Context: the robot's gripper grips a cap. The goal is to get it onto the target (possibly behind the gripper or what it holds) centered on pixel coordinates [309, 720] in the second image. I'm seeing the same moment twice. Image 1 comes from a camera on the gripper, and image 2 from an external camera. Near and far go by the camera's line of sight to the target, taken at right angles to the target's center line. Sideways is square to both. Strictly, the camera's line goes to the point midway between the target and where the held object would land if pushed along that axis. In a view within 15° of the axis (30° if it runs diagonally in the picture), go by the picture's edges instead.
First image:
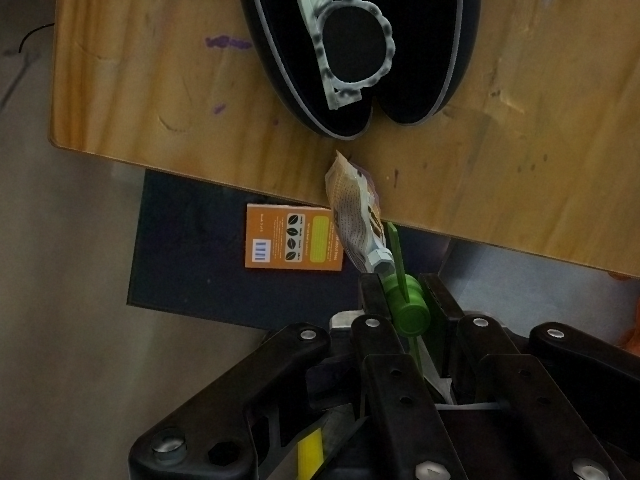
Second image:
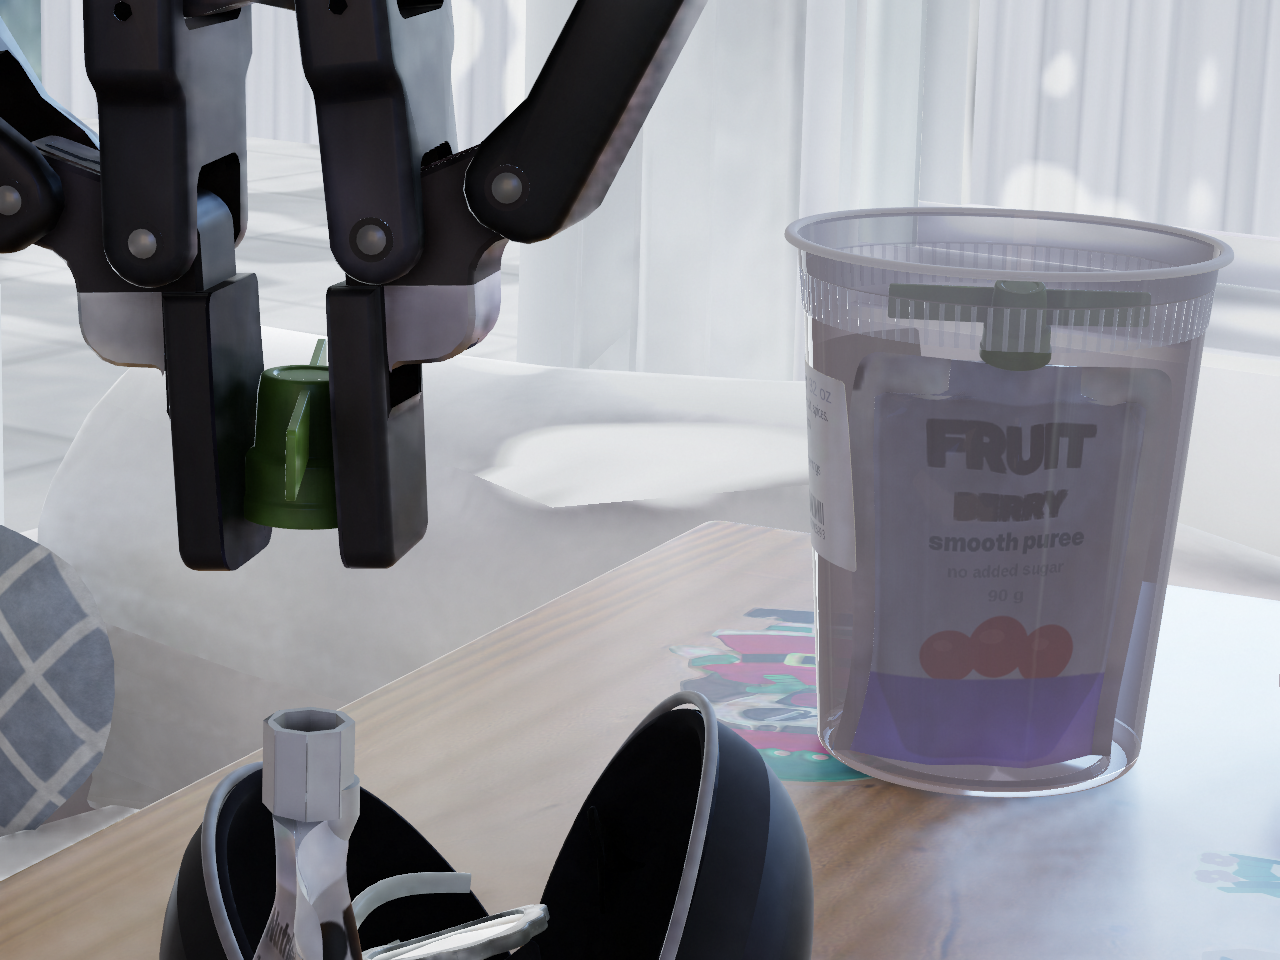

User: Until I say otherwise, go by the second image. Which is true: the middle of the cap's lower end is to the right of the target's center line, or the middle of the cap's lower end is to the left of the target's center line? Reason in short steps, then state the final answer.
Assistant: Leading end at [306, 515], target at [309, 720]
Gap along the axis ≈ 28.3 mm
Pushed straight on, it lands at [304, 714]
Its miss has a component of 4.8 px left
Scale that way ≈ 7.28 px/mm
Offset = 4.8 / 7.28 = 0.7 mm
Final answer: Left

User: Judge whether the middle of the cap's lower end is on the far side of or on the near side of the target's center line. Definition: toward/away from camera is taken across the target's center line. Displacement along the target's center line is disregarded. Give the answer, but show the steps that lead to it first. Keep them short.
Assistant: The second image: leading end at [306, 515], target at [309, 720]
The first image: leading end at [397, 295], target at [384, 271]
Let g be the gap along the axis, d the offset away from the second image's camera, and s the offset to the right in the second image
s ≈ -0.7 mm
In the second image it looks 27.9 mm out along the axis: 0.95 g + 0.31 d = 27.9
In the first image it looks 9.9 mm out along the axis: 0.45 g - 0.87 d + 0.21 s = 9.9
Solving: g = 28.4 mm, d = 3.1 mm
Final answer: Far side
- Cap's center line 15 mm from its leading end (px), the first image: [408, 314]
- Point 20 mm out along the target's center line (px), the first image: [395, 291]
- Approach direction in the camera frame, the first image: [-0.09, -0.32, 0.94]
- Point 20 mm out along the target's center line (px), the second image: [310, 580]
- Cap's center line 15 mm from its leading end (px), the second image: [308, 408]
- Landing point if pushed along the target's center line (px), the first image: [380, 266]

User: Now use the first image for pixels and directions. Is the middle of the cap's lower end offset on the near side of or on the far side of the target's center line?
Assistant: Near side

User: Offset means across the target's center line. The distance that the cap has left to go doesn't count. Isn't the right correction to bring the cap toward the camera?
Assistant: No
